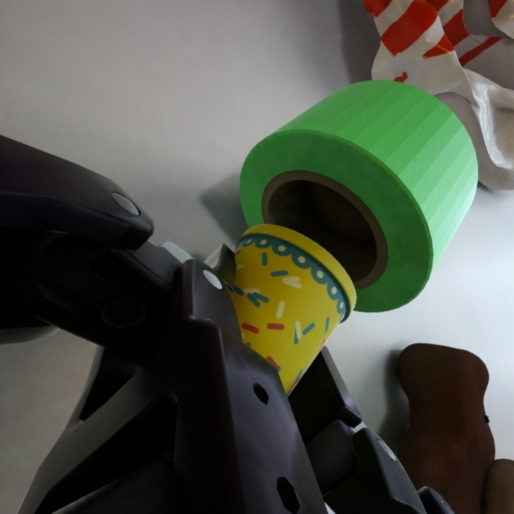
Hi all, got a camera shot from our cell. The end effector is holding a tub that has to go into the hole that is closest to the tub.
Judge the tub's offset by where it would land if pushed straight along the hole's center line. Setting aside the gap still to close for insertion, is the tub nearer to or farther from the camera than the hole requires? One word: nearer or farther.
farther

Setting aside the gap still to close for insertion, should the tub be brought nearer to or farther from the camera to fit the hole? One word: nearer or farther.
nearer

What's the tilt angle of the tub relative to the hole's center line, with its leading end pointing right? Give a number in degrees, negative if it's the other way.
-6

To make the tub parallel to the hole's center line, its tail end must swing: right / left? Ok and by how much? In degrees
6 degrees left

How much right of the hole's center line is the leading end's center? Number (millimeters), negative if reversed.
4

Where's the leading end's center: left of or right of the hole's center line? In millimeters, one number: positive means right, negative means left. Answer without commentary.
4

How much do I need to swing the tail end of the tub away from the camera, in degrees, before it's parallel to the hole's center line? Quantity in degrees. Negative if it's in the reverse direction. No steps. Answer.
-1
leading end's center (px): (294, 273)
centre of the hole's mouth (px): (316, 235)
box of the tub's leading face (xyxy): [242, 223, 357, 315]
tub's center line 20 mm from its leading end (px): (264, 315)
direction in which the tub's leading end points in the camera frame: [0.57, -0.68, 0.46]
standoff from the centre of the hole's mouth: 18 mm
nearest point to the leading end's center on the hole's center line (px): (289, 264)
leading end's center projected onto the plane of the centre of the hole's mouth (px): (321, 243)
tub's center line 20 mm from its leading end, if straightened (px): (260, 310)
